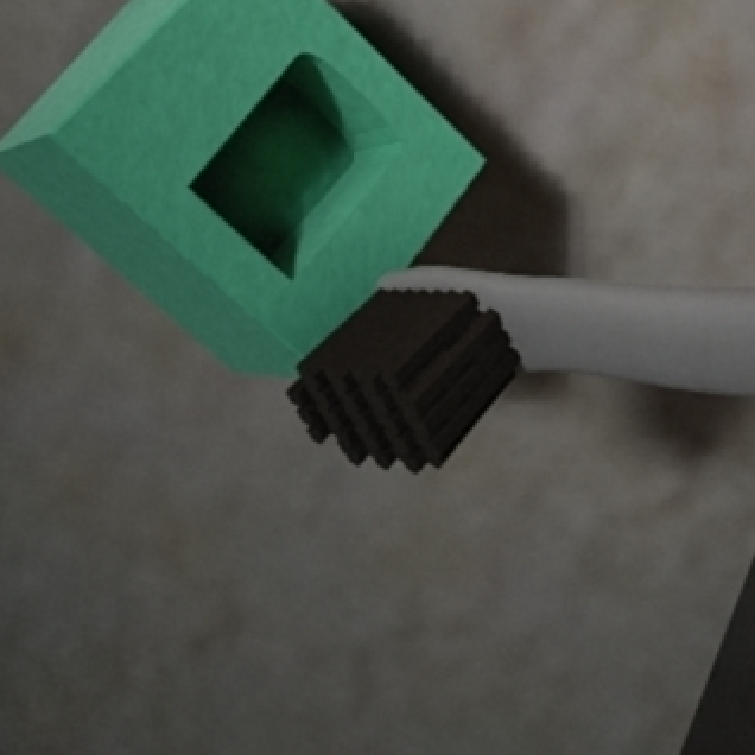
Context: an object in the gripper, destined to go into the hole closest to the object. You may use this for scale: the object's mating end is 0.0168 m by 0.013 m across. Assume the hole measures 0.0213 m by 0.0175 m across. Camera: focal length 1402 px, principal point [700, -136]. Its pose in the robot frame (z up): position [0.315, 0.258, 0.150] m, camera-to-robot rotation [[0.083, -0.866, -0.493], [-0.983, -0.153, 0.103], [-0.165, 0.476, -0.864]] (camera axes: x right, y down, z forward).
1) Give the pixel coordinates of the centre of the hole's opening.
[302, 161]

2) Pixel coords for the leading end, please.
[346, 360]

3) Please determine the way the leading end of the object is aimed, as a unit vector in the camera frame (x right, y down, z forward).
[-0.78, 0.17, 0.60]

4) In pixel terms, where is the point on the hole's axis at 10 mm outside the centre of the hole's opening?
[339, 153]

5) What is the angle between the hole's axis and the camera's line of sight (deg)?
22.9 deg

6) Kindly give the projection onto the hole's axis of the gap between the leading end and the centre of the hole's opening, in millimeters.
10 mm

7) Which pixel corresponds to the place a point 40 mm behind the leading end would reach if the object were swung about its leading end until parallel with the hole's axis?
[546, 370]

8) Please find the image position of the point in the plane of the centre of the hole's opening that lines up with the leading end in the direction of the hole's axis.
[306, 358]

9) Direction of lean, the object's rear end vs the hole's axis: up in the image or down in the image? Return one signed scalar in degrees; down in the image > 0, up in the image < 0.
2.6

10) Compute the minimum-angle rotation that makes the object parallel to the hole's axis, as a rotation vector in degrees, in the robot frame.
[-9, -1, 11]

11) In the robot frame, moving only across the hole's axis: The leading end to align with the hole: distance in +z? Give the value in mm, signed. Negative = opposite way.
-14

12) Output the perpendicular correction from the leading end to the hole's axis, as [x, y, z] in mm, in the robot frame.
[15.3, 5.6, -14.1]

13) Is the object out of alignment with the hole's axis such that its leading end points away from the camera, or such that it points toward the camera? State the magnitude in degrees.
toward, 13.5 deg

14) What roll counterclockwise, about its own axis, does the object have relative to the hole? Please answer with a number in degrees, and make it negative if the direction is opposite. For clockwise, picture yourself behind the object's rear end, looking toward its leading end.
-13.9

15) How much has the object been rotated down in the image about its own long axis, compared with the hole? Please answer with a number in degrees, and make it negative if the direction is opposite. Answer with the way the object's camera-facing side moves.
-13.9

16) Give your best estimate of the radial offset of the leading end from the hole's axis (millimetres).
22 mm
